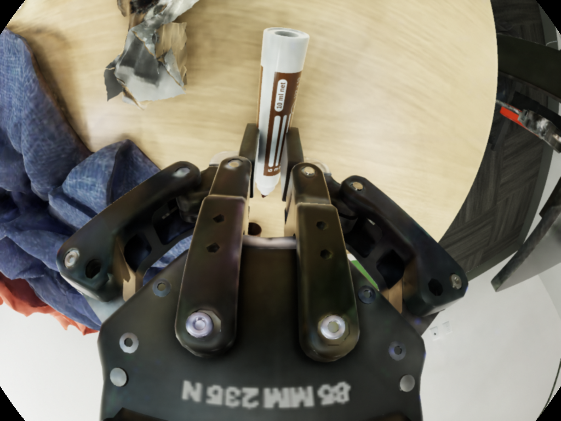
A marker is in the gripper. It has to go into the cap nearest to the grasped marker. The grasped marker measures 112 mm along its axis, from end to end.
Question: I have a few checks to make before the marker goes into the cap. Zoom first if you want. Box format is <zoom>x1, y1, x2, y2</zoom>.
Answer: <zoom>200, 160, 300, 260</zoom>
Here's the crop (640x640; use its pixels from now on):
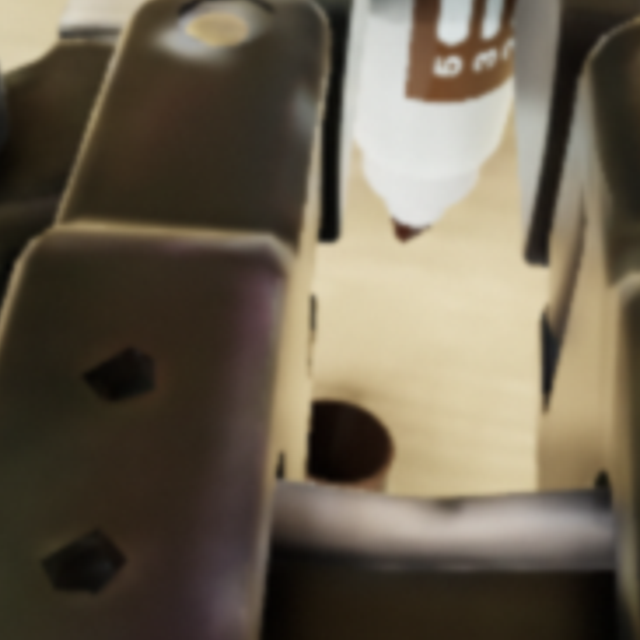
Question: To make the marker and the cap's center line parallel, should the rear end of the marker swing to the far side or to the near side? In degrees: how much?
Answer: far side, 18 degrees
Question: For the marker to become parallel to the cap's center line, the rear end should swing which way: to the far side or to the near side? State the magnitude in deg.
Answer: far side, 18 degrees
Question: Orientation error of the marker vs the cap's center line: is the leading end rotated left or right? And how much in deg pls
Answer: right, 5 degrees
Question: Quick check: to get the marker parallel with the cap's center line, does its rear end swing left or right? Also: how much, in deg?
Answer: right, 5 degrees
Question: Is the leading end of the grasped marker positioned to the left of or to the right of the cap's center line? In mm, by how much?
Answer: right, 3 mm
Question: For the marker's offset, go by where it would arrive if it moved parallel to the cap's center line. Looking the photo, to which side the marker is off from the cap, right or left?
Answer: Right
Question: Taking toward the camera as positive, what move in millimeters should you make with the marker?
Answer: 5 mm
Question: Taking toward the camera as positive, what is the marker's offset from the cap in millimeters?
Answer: -5 mm
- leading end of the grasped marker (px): (415, 235)
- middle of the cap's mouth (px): (334, 441)
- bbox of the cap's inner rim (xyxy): [279, 401, 389, 483]
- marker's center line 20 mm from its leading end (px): (429, 120)
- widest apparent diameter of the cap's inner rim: 112 px
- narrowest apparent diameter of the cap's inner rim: 79 px
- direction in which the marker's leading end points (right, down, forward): [-0.12, 0.53, 0.84]
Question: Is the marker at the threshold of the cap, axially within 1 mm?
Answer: no
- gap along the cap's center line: 30 mm
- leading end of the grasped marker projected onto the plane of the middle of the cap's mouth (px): (365, 423)
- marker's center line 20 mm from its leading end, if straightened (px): (455, 86)
